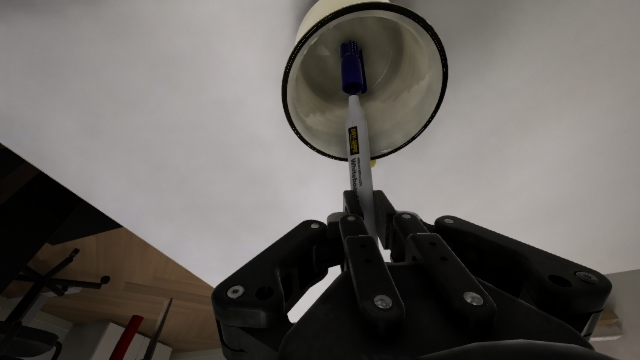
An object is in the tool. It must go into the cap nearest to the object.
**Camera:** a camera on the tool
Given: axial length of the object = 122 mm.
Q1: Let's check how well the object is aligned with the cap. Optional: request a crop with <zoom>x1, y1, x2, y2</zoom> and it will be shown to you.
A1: <zoom>310, 60, 410, 160</zoom>
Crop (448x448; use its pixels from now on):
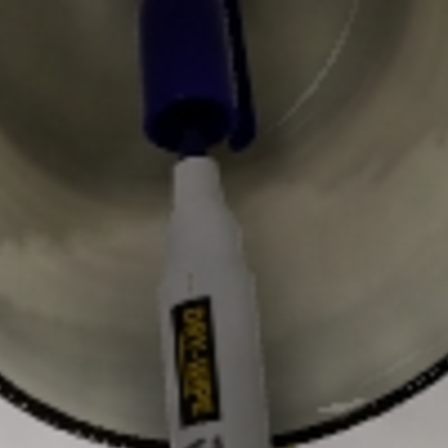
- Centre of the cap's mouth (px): (190, 124)
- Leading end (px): (191, 129)
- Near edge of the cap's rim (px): (188, 99)
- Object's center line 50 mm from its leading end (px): (217, 411)
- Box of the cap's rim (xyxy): [151, 98, 231, 149]
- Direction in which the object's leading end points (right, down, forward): [-0.05, -0.96, 0.26]
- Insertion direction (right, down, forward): [-0.04, -0.95, 0.30]
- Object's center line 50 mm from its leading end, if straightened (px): (218, 406)
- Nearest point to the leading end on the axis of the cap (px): (191, 129)
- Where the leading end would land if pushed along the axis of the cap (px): (191, 124)
